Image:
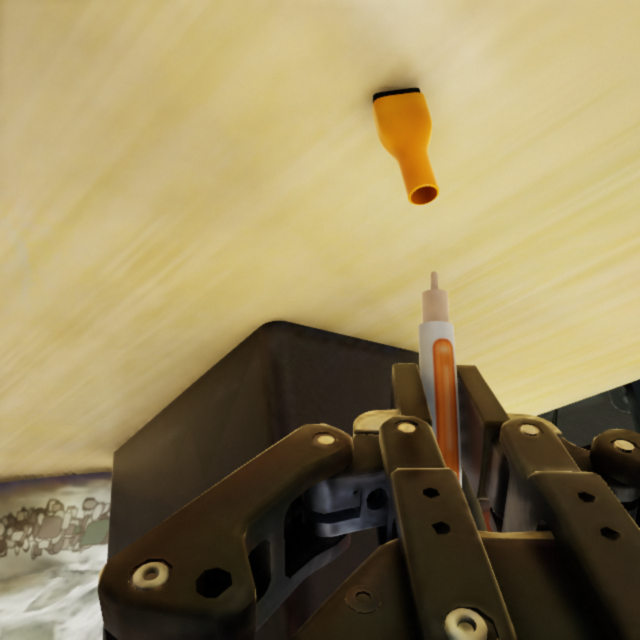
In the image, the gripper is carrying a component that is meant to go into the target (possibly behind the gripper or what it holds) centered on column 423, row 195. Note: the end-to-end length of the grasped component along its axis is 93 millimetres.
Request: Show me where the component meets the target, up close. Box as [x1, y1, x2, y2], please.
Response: [350, 140, 590, 380]
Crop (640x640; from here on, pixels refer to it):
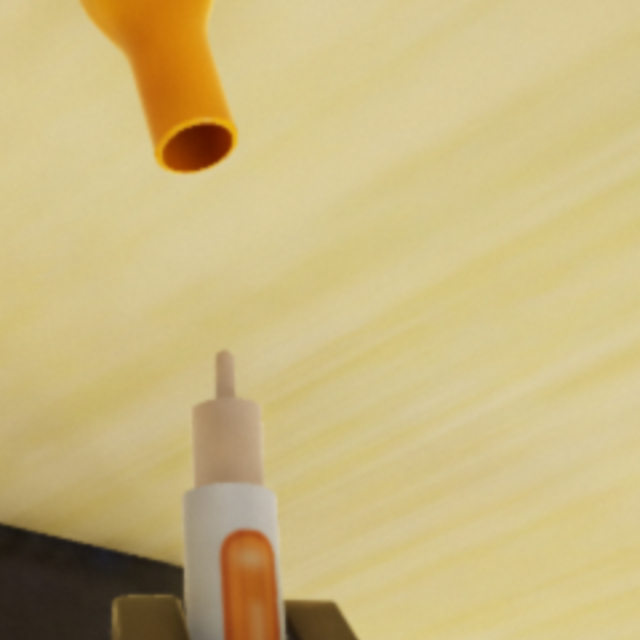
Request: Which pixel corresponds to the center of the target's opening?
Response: (197, 147)
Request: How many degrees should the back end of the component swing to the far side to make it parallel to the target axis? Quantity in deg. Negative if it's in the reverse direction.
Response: -7
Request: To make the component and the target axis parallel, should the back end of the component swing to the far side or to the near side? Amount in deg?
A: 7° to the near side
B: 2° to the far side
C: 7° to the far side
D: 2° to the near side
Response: A
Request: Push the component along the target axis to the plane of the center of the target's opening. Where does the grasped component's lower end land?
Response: (170, 156)
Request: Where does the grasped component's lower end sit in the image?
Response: (224, 350)
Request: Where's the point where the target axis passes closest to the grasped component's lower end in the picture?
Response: (253, 341)
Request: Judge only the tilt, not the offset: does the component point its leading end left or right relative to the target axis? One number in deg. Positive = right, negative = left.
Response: 12
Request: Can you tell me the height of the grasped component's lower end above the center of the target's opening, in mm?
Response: 29.0 mm
